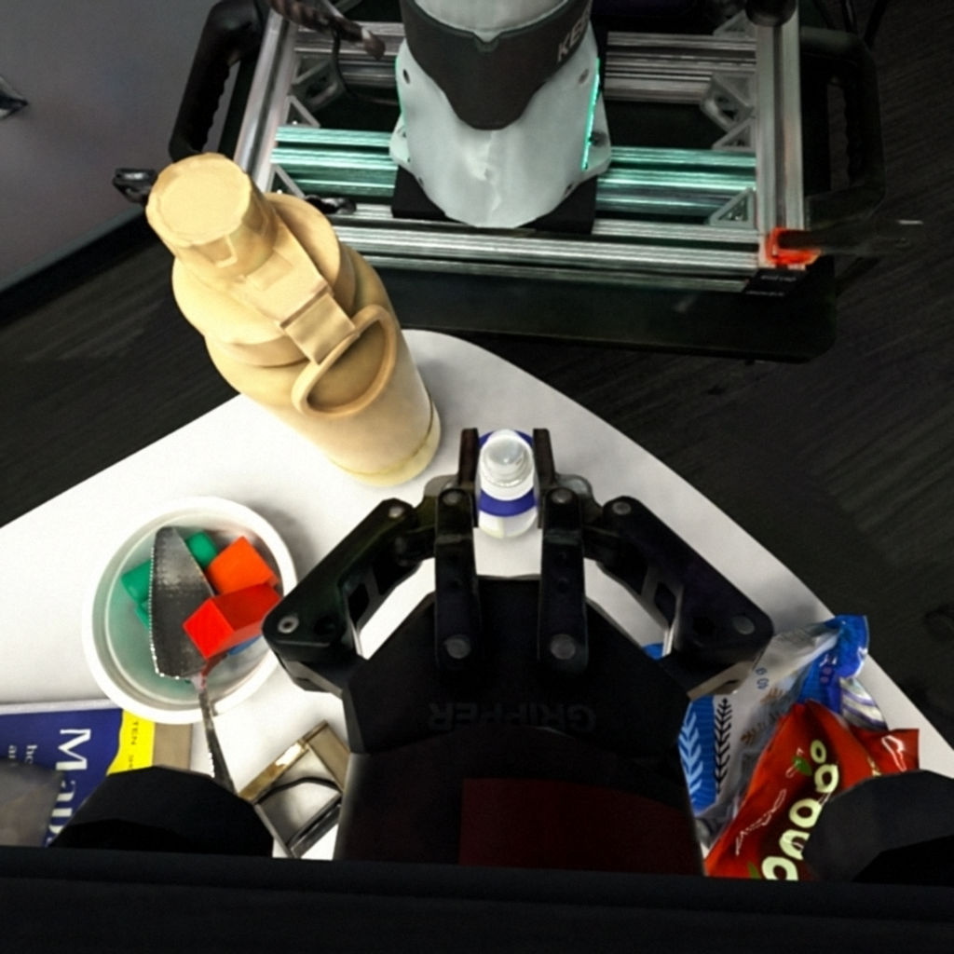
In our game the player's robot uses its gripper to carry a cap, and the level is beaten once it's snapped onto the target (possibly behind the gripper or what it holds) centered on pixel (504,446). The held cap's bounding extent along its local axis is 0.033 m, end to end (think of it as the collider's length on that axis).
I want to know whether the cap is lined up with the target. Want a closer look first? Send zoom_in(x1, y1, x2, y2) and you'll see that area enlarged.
zoom_in(450, 380, 590, 520)
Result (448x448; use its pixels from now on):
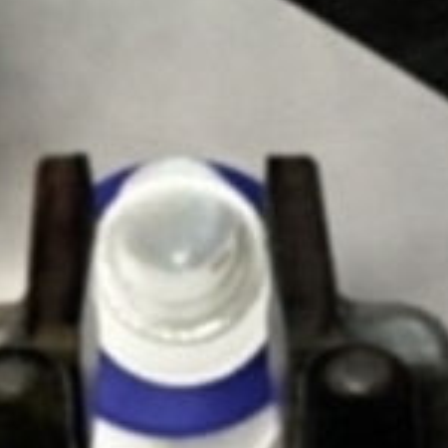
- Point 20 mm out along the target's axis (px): (176,171)
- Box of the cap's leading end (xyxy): [82, 188, 279, 384]
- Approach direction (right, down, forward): [0.05, 0.21, 0.98]
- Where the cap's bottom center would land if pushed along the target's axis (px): (180,292)
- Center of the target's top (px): (176,213)

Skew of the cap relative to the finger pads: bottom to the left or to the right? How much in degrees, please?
0°
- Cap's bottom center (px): (180,285)

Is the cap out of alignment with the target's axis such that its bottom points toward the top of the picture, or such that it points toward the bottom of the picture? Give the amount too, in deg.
Up, 7°

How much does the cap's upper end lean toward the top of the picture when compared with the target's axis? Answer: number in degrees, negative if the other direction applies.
-7
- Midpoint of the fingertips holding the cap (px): (179,211)

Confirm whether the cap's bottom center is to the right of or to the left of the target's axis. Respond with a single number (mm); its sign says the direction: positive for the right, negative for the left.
0.5

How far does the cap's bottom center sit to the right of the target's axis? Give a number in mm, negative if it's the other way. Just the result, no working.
0.5
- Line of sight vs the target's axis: 16°
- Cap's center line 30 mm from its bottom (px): (180,260)

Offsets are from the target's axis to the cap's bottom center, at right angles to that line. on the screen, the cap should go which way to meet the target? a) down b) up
b
